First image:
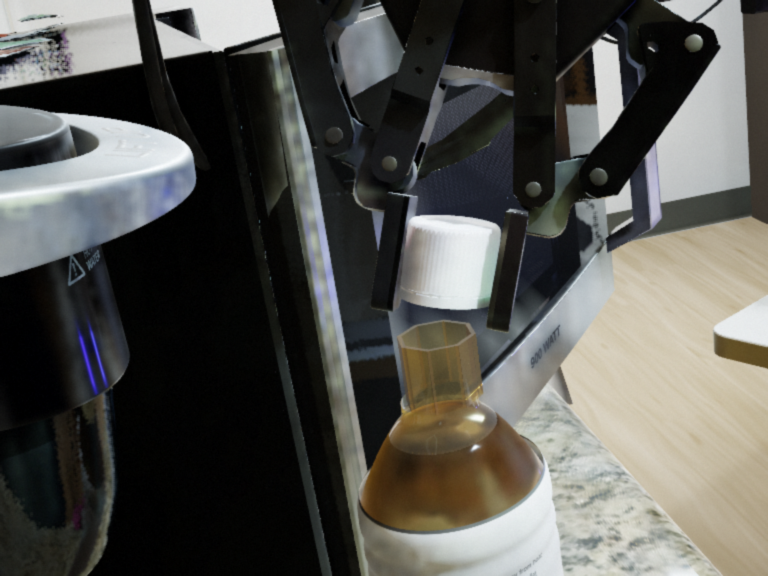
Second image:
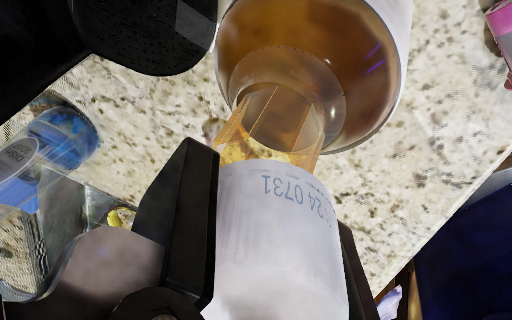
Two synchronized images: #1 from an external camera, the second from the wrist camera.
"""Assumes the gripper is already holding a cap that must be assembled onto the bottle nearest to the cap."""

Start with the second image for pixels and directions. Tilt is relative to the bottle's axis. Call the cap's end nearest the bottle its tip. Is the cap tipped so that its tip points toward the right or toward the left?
Its tip points toward the left.
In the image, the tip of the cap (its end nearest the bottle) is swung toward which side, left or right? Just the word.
left
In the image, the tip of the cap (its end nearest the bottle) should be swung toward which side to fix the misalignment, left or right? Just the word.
right
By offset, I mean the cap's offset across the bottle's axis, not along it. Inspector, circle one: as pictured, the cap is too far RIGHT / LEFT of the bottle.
Right
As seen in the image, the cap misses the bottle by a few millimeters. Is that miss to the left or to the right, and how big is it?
To the right, 5 mm
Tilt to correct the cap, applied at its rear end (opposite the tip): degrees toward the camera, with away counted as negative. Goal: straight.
-5°
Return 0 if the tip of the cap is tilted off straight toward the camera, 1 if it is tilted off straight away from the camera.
1
